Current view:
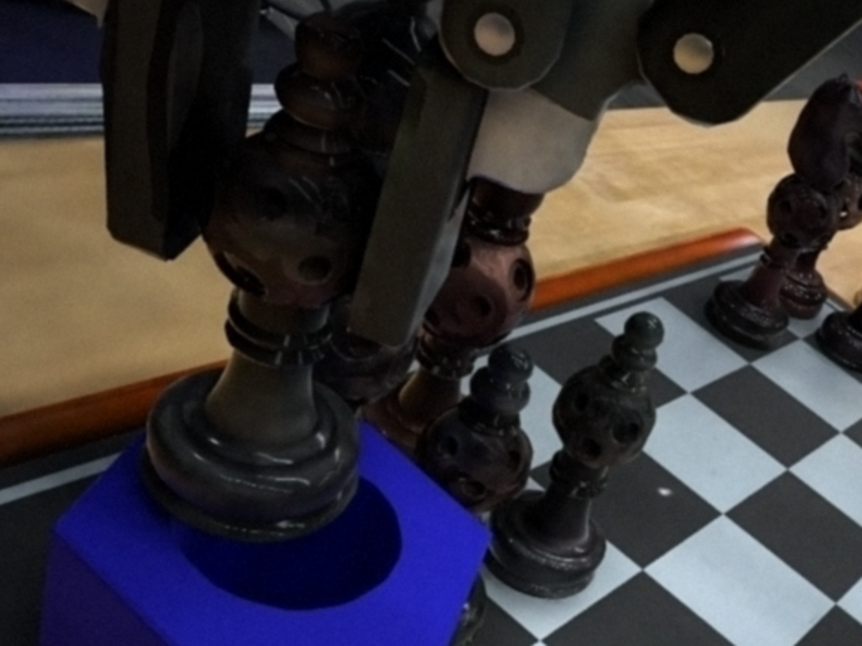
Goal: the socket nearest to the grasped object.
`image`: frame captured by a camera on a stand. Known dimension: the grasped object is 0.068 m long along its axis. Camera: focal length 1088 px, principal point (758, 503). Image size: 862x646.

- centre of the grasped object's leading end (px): (258, 472)
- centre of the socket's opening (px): (297, 528)
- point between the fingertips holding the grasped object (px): (291, 264)
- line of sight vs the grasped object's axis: 47°
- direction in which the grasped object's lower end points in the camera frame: [-0.39, 0.70, 0.60]
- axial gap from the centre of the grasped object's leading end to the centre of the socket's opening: 4.6 mm
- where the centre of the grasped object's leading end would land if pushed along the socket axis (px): (252, 495)
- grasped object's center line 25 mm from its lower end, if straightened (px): (292, 333)

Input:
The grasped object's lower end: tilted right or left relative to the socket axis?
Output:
right

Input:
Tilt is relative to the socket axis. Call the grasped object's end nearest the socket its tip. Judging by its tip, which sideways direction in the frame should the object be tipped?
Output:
Left

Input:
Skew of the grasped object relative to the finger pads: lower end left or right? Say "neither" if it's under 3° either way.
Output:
neither

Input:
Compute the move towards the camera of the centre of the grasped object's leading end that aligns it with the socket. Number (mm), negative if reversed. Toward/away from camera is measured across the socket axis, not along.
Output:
4.9

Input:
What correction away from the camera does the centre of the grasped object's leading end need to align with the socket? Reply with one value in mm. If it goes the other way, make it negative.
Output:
-4.9

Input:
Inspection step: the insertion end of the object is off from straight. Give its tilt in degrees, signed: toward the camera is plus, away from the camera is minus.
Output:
-3°
